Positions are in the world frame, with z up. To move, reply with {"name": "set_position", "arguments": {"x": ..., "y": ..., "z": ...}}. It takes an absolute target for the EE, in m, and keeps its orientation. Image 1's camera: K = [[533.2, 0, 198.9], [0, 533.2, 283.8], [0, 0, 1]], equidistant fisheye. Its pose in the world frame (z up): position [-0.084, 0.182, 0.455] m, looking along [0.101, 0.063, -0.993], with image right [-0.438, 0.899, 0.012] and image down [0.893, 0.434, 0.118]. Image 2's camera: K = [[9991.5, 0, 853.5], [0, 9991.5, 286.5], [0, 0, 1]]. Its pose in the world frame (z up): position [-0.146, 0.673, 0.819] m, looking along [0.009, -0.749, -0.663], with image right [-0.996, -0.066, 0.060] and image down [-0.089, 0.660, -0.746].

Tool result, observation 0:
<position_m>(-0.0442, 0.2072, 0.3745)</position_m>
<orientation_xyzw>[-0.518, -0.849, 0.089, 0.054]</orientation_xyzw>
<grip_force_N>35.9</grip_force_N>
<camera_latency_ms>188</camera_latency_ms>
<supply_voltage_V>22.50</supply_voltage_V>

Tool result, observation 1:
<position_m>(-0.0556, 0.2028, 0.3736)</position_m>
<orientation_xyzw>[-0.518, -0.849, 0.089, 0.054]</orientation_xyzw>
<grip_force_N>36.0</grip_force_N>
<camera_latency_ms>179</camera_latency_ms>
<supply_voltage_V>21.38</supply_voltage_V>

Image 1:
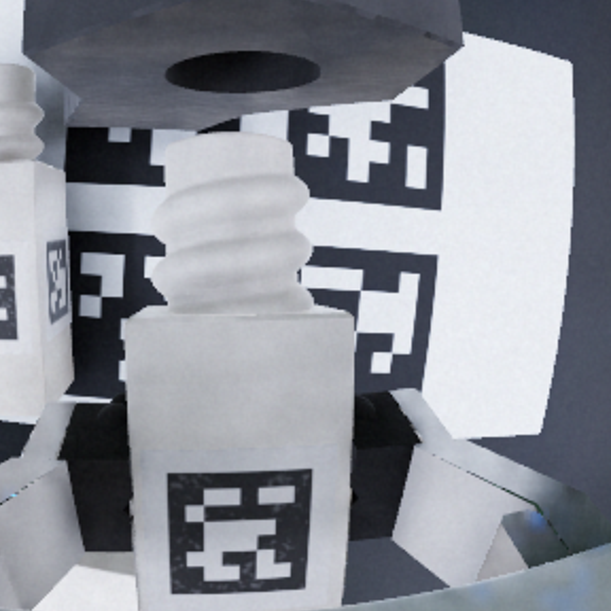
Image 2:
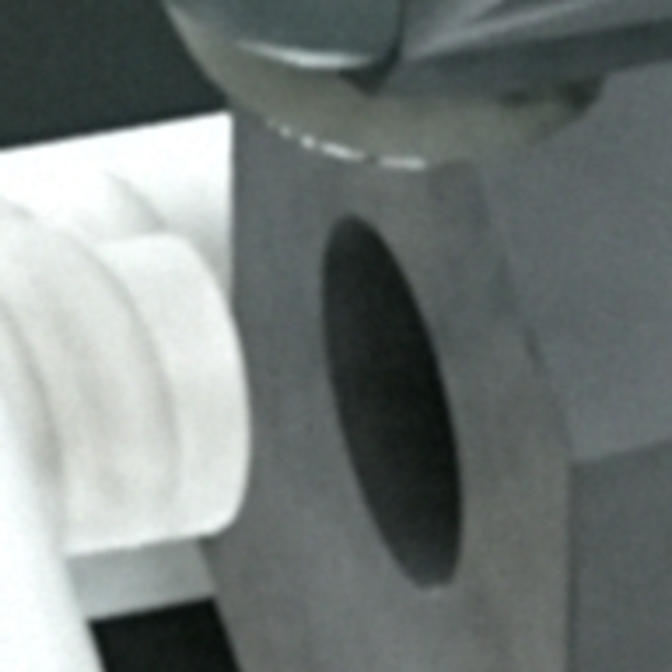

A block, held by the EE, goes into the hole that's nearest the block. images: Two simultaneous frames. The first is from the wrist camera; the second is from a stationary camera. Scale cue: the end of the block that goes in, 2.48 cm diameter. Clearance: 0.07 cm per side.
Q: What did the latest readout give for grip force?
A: 36.0 N

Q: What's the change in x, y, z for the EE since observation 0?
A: (-0.0114, -0.0044, -0.0009)

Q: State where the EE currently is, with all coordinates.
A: (-0.0556, 0.2028, 0.3736)
